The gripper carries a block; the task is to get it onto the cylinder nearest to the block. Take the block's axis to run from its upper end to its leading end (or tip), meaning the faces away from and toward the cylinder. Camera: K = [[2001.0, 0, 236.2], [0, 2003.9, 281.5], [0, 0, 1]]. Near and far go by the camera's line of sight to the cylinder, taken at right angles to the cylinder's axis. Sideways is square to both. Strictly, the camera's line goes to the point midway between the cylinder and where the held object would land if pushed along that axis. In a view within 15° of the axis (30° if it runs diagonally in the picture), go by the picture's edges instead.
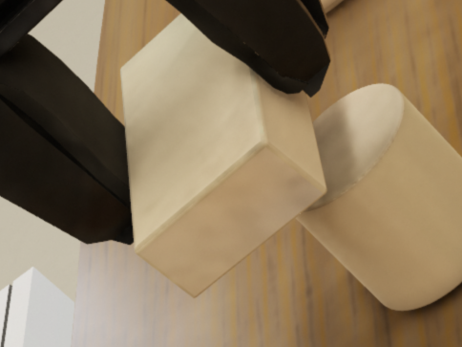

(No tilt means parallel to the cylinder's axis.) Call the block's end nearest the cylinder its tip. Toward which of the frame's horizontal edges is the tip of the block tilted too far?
Toward the top edge
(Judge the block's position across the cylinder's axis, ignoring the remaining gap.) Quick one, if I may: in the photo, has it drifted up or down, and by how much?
Down, 12.2 mm
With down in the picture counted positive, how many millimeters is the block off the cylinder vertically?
12.2 mm
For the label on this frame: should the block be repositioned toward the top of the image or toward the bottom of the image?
Top
